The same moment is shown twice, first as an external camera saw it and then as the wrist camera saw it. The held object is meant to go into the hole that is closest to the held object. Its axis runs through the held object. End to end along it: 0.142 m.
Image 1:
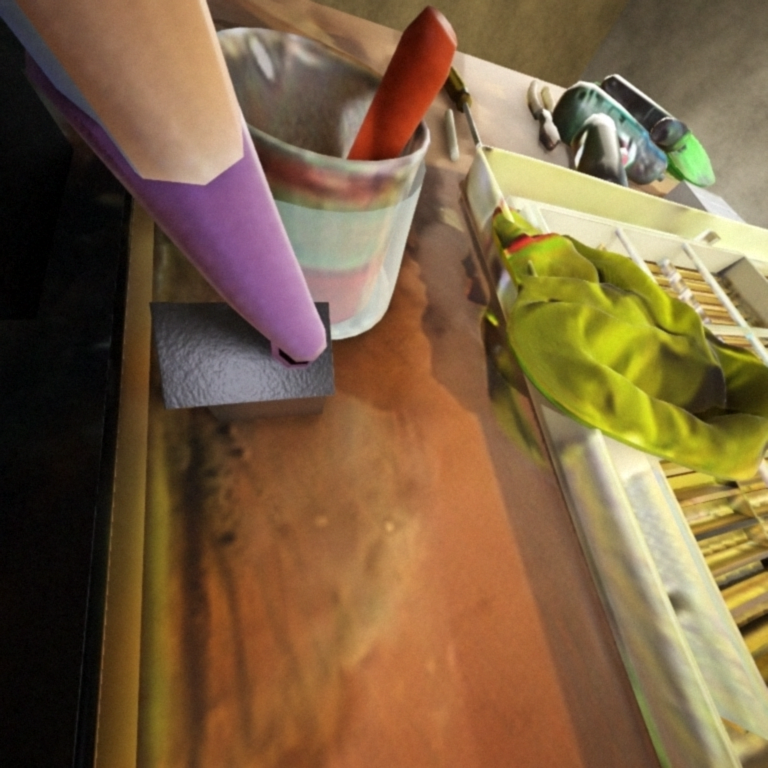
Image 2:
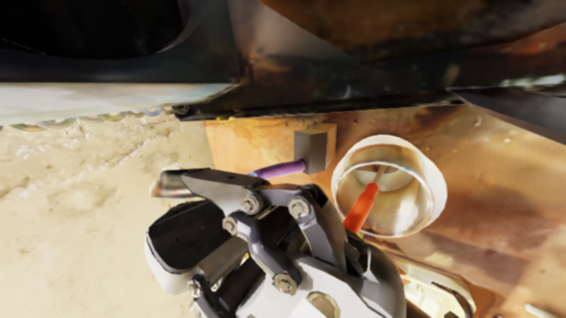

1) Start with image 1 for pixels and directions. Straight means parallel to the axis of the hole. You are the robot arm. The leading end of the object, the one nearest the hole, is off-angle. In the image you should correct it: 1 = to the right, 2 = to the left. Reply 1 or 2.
2
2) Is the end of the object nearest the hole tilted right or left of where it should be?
right
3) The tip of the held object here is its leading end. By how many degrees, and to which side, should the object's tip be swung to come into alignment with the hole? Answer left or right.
10 degrees, left
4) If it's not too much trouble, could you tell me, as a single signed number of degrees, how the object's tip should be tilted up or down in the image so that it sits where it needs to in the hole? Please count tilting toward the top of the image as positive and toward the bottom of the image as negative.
+13°
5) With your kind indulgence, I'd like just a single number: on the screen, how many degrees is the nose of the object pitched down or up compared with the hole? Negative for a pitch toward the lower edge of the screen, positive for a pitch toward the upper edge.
-13°
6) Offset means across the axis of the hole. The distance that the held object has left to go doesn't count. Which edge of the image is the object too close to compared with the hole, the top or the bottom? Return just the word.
top
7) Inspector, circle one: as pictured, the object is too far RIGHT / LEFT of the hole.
Right
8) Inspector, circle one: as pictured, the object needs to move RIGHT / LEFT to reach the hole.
Left
